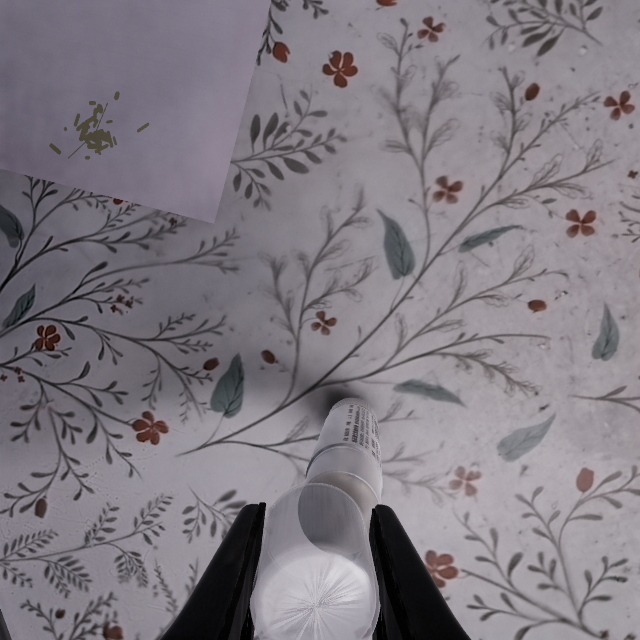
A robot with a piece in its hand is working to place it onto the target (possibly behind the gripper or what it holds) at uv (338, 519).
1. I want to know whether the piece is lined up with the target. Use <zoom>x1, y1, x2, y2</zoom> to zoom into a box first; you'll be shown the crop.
<zoom>180, 430, 390, 640</zoom>
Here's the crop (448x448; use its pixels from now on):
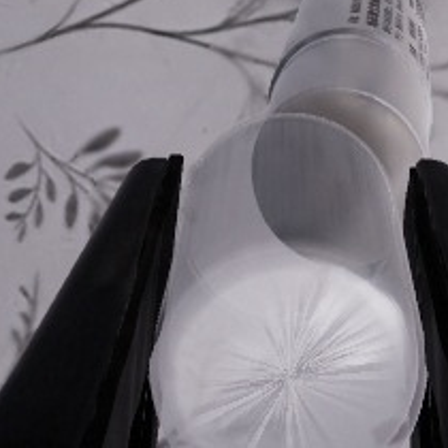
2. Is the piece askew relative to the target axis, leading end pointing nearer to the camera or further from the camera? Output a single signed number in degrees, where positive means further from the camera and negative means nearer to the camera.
+2
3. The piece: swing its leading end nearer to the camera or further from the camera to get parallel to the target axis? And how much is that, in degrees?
Nearer, 2 degrees
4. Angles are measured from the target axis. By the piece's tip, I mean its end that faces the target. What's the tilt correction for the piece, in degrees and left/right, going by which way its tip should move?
8° right
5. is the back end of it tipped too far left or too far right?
right
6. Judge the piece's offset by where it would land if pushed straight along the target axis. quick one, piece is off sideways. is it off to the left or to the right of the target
to the left
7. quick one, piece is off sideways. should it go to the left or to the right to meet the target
to the right
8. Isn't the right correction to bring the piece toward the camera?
Yes
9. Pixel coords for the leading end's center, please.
(288, 220)
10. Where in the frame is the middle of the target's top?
(337, 191)
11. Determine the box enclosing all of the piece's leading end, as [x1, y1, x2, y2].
[178, 112, 397, 327]
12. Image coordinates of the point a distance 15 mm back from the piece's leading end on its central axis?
(288, 302)
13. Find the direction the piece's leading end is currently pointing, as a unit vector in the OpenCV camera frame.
[-0.02, -0.03, 1.00]
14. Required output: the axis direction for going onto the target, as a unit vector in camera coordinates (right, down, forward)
[0.12, -0.03, 0.99]
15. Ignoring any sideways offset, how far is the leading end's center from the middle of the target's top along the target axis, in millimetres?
6.7 mm
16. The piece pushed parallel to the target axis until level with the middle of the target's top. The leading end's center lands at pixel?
(295, 190)
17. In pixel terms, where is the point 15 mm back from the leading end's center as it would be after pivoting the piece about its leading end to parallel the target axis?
(268, 303)
